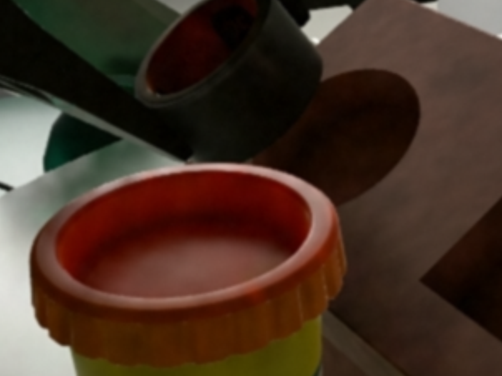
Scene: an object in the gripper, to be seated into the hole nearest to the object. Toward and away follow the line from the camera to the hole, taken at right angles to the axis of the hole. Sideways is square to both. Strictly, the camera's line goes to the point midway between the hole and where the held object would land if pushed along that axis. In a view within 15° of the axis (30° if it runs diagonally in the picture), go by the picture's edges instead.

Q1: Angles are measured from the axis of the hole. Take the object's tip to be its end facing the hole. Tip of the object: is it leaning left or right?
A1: Right.
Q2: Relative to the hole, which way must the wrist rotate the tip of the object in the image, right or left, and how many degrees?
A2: Left, 6 degrees
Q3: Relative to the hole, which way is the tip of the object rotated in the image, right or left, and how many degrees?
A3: Right, 6 degrees
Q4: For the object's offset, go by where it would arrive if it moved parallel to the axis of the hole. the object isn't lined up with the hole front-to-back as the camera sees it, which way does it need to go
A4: forward, toward the camera
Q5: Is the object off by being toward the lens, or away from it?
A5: Away from the lens, 14.7 mm.
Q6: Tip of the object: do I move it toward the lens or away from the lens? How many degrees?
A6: Away from the lens, 6°
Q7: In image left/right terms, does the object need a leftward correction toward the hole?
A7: No
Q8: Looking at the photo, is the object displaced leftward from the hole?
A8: Yes
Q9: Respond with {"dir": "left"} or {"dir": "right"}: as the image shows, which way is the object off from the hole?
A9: {"dir": "left"}
